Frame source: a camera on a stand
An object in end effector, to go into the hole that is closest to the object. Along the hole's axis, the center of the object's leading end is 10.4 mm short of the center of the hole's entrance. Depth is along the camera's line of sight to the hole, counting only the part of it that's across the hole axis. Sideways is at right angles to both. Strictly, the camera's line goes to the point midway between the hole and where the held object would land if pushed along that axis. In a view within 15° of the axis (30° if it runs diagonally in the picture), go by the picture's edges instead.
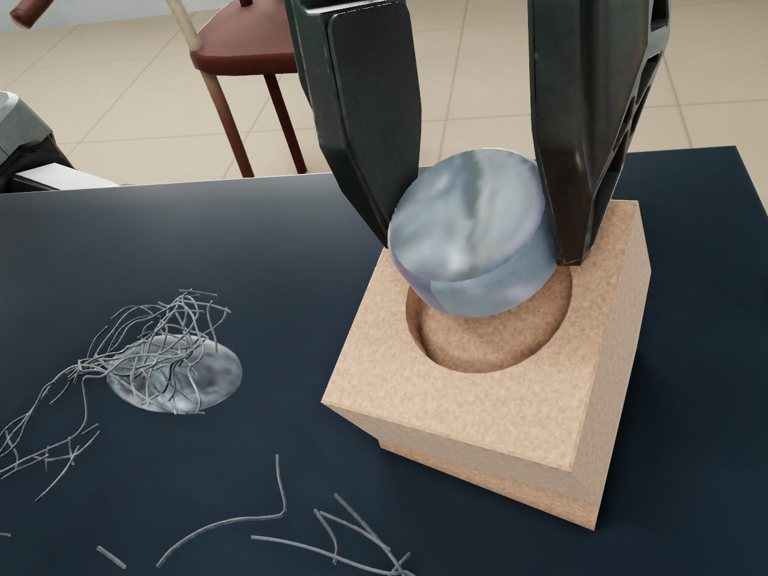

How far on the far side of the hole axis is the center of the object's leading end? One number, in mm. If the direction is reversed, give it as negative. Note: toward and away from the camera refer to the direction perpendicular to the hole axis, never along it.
+3.9
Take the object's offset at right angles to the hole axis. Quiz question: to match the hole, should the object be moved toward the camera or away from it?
Toward it
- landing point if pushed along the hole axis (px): (496, 269)
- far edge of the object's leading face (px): (451, 196)
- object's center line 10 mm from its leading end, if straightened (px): (469, 221)
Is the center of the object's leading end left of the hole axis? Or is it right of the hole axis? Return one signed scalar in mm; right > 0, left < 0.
+5.4
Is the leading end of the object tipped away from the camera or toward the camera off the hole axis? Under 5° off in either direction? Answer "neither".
neither
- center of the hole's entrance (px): (484, 292)
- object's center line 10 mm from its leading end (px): (469, 221)
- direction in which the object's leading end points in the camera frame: [0.43, 0.49, 0.76]
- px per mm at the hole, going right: 4.3
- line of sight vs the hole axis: 34°
